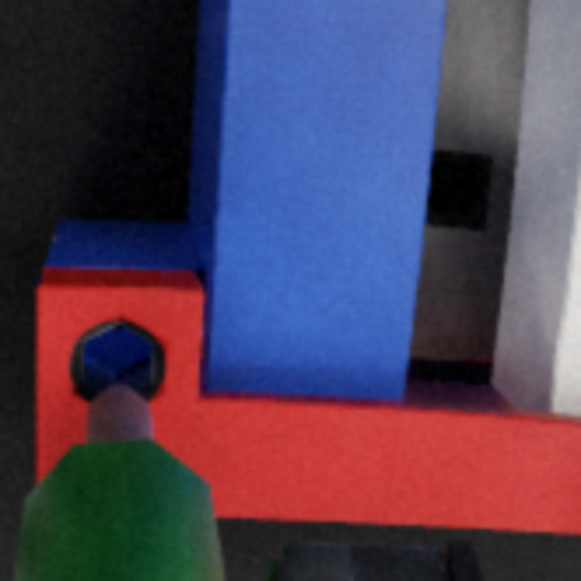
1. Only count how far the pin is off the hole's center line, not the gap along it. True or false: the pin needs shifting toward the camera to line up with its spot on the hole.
True
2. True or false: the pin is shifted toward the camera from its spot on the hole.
False
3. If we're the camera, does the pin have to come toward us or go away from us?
toward us
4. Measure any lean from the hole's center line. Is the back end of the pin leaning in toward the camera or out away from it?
away
